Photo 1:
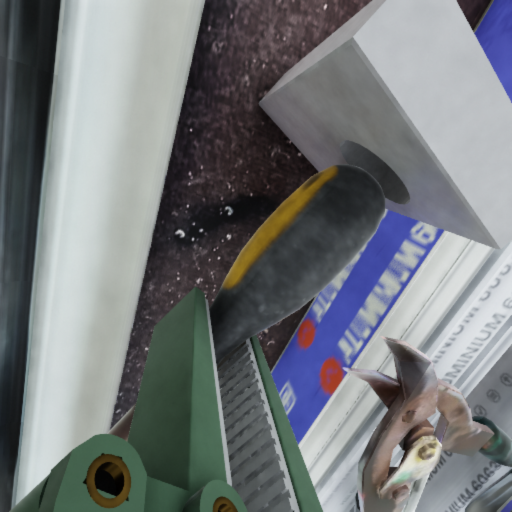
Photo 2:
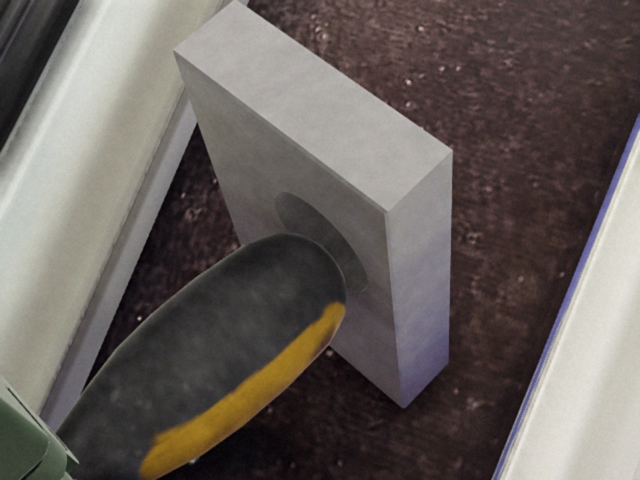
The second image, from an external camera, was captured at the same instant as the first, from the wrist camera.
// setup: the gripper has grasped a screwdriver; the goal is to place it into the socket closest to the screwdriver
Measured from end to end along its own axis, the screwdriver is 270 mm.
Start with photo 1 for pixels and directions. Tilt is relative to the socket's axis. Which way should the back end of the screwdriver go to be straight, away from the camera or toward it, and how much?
Away from the camera, 5 degrees.

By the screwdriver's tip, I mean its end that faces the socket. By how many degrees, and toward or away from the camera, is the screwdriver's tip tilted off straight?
5 degrees, away from the camera.

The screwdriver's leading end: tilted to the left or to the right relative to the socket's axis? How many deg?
Left, 1°

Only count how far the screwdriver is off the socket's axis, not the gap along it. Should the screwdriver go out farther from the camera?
No
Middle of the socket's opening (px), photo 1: [372, 173]
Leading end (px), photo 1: [368, 178]
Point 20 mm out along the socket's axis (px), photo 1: [330, 215]
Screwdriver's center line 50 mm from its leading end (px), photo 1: [272, 278]
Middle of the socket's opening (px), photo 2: [320, 242]
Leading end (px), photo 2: [327, 260]
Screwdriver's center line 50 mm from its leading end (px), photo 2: [163, 399]
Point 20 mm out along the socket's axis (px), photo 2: [258, 300]
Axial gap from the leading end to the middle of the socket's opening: 0.7 mm
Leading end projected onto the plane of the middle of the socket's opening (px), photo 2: [329, 258]
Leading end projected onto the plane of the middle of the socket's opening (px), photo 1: [369, 176]

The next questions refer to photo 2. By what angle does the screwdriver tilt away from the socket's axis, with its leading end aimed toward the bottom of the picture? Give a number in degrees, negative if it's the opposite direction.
3

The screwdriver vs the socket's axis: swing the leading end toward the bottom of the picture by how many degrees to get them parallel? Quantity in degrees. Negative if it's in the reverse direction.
-3

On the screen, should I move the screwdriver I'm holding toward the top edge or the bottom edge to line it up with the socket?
top

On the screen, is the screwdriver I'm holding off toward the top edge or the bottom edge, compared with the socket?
bottom
